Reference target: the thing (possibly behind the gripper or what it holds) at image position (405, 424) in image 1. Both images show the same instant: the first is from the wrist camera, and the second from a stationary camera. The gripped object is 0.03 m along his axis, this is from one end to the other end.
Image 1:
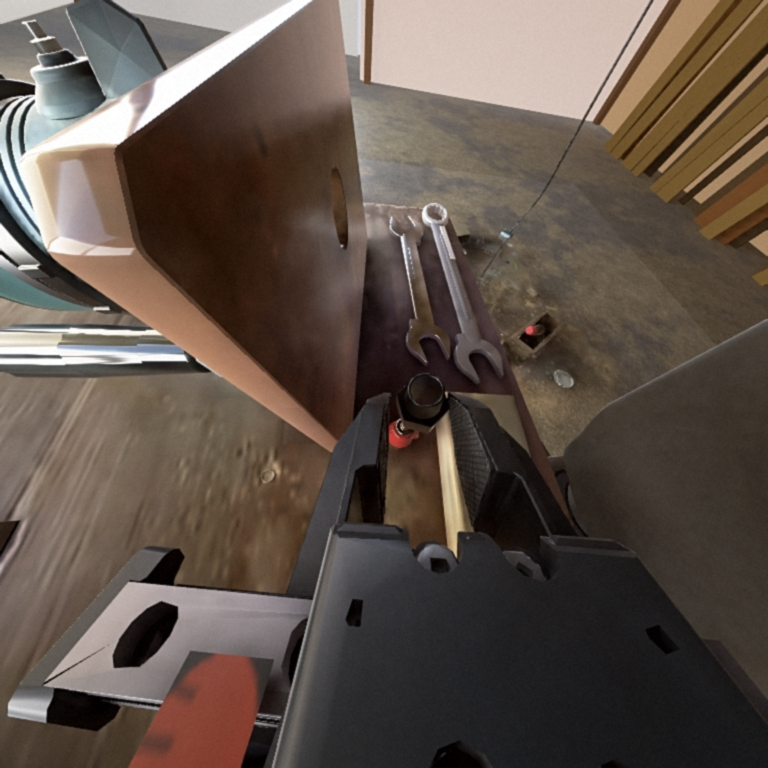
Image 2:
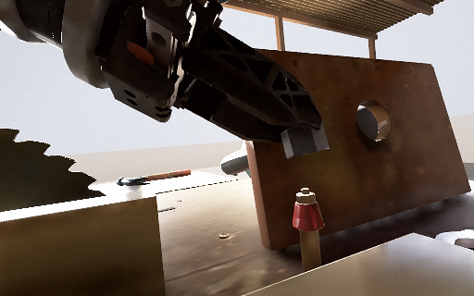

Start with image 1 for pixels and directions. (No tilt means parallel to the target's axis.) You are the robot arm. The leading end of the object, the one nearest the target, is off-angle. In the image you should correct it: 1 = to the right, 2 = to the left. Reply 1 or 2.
2
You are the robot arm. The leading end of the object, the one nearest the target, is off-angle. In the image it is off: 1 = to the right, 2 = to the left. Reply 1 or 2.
1
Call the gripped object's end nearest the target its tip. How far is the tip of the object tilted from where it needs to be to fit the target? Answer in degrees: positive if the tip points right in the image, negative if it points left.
+10°
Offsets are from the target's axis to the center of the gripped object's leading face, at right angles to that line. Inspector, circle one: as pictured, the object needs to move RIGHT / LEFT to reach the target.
Left
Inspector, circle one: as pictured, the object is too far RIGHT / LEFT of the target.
Right
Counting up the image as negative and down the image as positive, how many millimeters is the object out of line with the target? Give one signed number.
-1.6 mm
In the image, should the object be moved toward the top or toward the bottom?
Bottom
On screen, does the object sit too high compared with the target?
Yes
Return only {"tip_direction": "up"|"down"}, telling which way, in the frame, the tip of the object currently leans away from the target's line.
{"tip_direction": "up"}
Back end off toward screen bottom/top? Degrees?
Toward screen bottom, 4°
